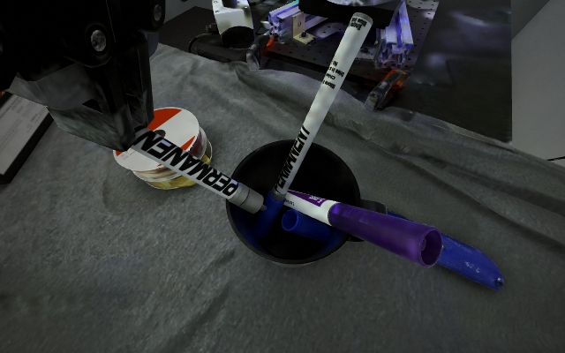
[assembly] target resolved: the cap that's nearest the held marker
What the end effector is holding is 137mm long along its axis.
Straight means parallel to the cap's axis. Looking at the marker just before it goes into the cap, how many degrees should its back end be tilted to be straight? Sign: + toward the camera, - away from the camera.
+4°
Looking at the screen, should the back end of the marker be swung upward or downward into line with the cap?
downward
